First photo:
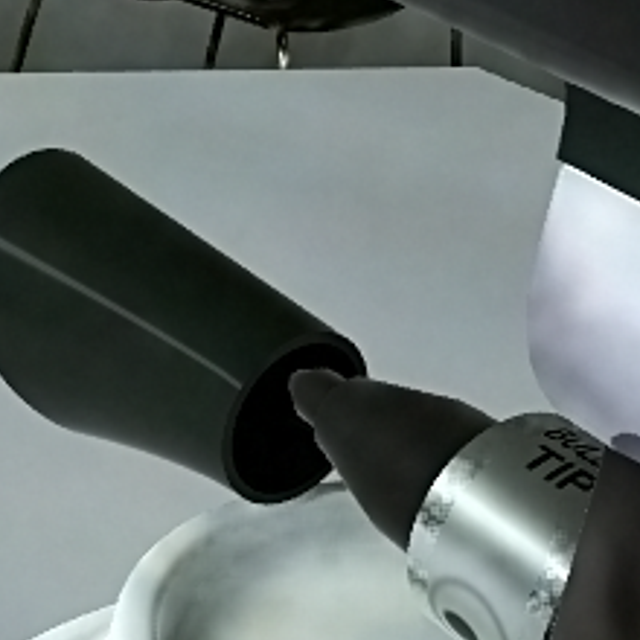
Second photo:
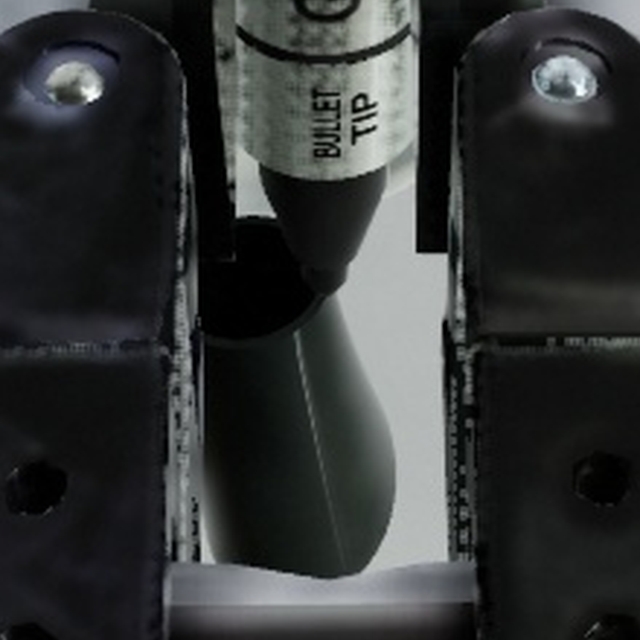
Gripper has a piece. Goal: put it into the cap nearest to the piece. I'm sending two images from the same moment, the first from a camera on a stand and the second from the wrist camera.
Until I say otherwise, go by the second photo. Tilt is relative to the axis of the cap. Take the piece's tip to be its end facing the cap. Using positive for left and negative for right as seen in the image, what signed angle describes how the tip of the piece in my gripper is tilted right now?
6°
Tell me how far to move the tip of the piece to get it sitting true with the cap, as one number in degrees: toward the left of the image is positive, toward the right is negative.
-6°
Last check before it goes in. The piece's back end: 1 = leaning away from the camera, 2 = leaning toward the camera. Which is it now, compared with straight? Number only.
2
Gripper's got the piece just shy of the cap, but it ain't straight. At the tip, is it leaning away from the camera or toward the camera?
Away
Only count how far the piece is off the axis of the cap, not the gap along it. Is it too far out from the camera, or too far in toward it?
Too far in toward the camera, 9.1 mm.
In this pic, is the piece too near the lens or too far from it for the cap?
Too near
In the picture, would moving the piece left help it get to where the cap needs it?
Yes
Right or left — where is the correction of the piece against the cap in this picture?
Left
